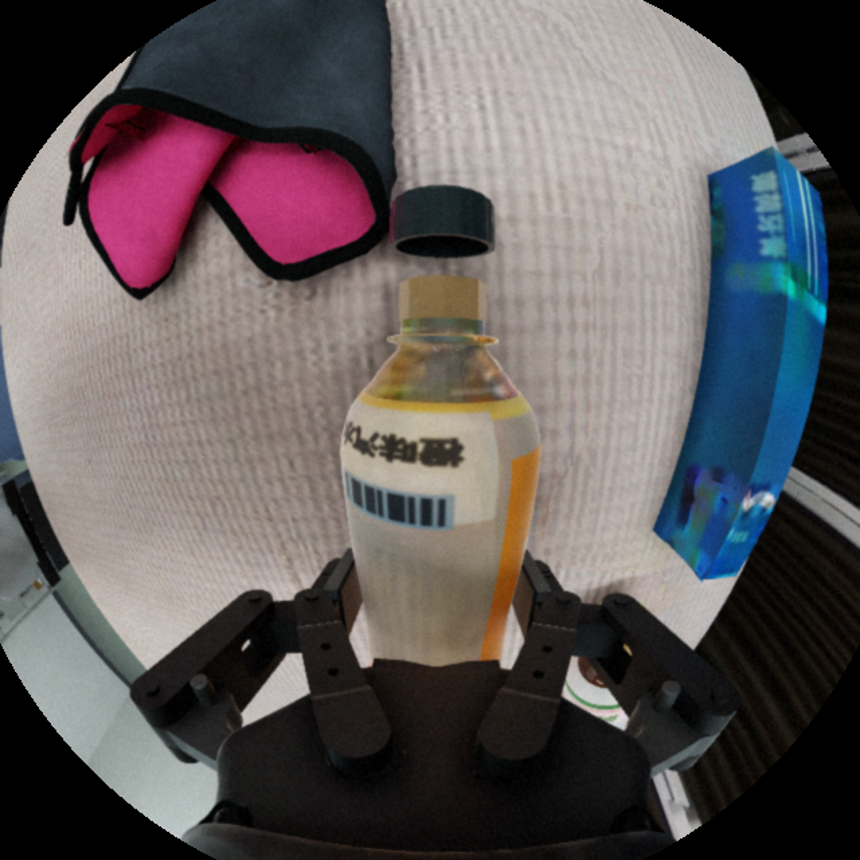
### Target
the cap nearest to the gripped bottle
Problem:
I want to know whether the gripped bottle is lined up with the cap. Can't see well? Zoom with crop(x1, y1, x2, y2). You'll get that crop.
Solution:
crop(220, 130, 630, 540)
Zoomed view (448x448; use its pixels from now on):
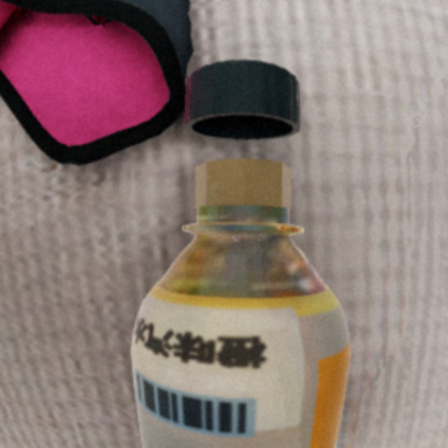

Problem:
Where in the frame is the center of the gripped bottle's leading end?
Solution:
(243, 167)

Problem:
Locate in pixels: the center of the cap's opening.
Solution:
(242, 128)

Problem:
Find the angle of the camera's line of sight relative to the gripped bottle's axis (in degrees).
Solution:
80

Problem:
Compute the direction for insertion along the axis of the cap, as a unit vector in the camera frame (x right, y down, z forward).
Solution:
[0.01, -0.95, -0.30]

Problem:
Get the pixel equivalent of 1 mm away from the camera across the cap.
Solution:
0.9

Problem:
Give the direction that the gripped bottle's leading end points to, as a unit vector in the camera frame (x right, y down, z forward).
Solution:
[0.01, -0.96, -0.26]

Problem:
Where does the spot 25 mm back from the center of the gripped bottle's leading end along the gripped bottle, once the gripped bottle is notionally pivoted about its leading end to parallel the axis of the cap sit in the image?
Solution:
(242, 256)

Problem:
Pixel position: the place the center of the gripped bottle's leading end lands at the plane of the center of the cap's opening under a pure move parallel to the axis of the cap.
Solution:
(243, 128)

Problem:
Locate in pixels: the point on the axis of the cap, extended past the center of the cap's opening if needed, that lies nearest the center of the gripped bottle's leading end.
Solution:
(242, 167)
